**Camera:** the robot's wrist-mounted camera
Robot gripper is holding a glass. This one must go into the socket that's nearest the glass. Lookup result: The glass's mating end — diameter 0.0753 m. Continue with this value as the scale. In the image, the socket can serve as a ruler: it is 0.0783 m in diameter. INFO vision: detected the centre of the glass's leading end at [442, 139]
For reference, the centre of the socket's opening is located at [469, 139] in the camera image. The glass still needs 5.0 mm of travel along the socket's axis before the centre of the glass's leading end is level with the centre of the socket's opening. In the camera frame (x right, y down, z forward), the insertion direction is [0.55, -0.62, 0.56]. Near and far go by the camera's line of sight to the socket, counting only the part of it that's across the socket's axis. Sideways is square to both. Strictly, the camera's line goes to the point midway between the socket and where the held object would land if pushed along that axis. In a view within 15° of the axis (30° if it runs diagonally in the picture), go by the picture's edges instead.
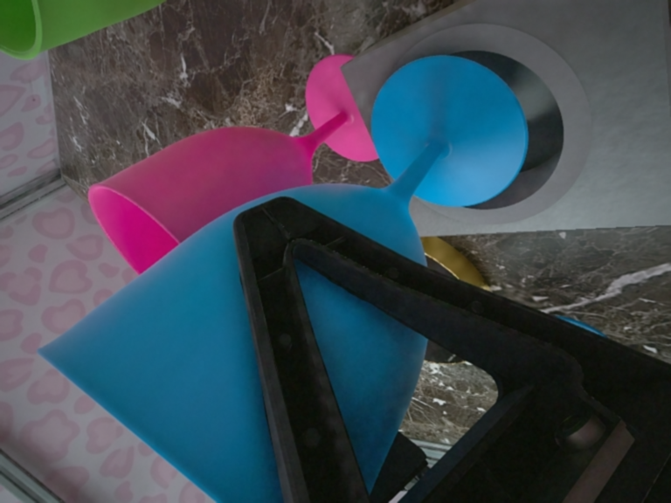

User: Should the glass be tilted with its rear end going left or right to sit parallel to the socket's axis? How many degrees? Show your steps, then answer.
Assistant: Leading end at [442, 139]
50 mm back along its center line: [396, 196]
If it were straight, that would be at [392, 195]
The difference has a component of 3.2 px right
At about 2.48 px/mm, that's 3.2 / 2.48 = 1.3 mm
Its rear end leans asin(1.3 / 50) = 1° that way, so its leading end points left
Answer: left, 1 deg
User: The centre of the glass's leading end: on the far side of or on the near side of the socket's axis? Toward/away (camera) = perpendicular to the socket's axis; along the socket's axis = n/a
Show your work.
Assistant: Leading end at [442, 139], socket at [469, 139]
Gap along the axis ≈ 5.0 mm
Pushed straight in, it lands at [446, 134]
Its miss has a component of 9.8 px to the far side
Scale that way ≈ 1.91 px/mm
Offset = 9.8 / 1.91 = 5.1 mm
Answer: far side
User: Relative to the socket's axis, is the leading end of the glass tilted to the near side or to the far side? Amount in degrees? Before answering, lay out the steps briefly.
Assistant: Leading end at [442, 139]
50 mm back along its center line: [396, 196]
If it were straight, that would be at [392, 195]
The difference has a component of 1.1 px to the near side
At about 1.81 px/mm, that's 1.1 / 1.81 = 0.6 mm
Its rear end leans asin(0.6 / 50) = 1° that way, so its leading end points to the far side
Answer: far side, 1 deg
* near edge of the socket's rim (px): [530, 69]
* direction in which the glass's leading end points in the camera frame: [0.53, -0.63, 0.57]
